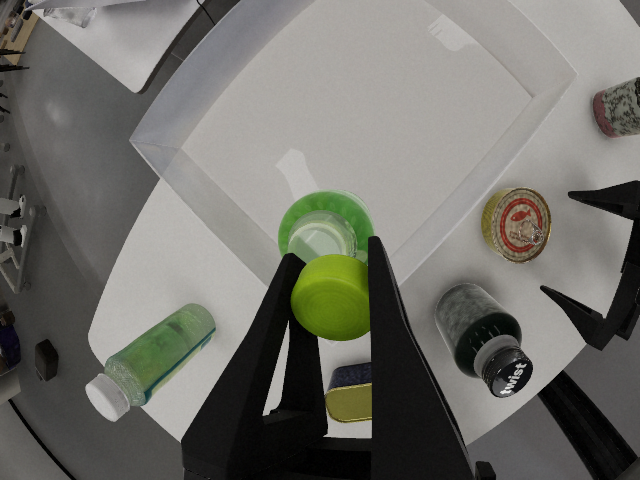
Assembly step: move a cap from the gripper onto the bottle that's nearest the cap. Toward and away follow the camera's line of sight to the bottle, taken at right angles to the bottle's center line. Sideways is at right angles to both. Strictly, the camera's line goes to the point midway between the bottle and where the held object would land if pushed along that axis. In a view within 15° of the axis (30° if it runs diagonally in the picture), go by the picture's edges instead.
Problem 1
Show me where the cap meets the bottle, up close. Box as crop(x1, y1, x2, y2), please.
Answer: crop(270, 200, 440, 370)
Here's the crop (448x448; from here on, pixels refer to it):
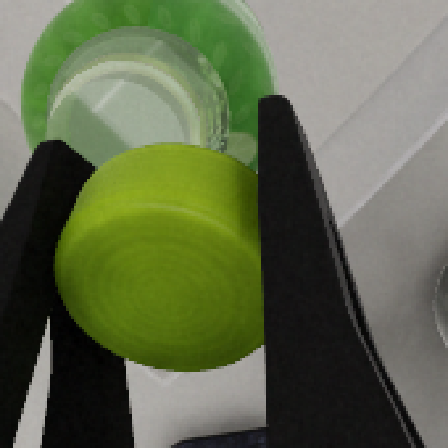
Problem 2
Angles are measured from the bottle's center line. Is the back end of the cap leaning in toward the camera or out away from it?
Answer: away
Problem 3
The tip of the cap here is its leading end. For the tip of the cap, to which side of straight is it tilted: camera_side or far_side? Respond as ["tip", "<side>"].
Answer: ["tip", "camera_side"]
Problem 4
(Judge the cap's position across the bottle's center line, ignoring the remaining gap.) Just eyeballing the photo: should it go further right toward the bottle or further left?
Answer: It should go further left.
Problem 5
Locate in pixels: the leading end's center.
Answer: (182, 238)
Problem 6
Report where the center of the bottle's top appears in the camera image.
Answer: (113, 151)
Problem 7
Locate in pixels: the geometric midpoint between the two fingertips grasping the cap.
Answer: (170, 134)
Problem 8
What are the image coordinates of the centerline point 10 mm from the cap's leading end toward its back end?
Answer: (167, 287)
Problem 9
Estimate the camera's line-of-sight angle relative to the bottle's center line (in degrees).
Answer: 17
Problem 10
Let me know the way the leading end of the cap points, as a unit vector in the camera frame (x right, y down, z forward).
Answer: [0.24, -0.46, 0.86]
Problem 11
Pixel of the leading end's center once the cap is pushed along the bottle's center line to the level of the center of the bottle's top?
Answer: (196, 177)
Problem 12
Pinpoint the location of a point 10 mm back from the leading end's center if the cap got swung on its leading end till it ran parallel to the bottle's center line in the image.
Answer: (175, 267)
